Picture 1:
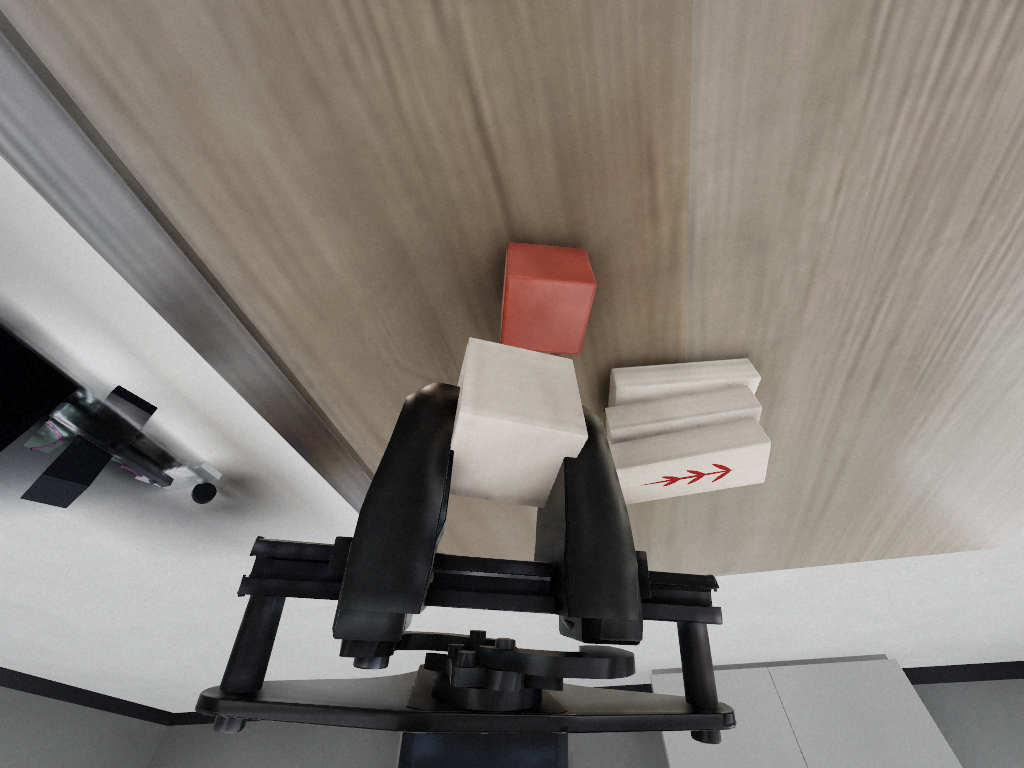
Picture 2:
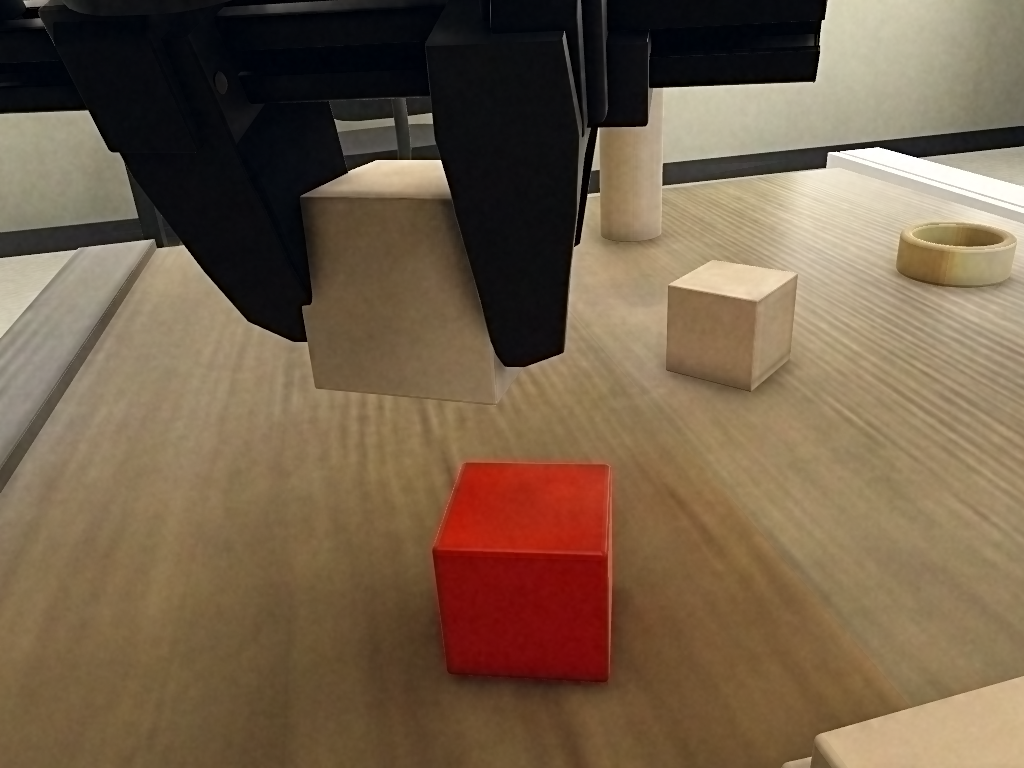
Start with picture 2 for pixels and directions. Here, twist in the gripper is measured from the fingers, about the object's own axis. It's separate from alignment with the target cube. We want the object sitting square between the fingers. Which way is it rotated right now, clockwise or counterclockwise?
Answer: Right now it's rotated clockwise, by 6°.
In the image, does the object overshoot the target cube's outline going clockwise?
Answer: Yes.
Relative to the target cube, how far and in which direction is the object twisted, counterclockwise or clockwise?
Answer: It's twisted 10° clockwise.
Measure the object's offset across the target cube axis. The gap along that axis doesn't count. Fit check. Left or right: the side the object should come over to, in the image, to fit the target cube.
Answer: Right
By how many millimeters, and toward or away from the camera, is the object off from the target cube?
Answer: 2.9 mm toward the camera.
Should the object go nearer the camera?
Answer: No
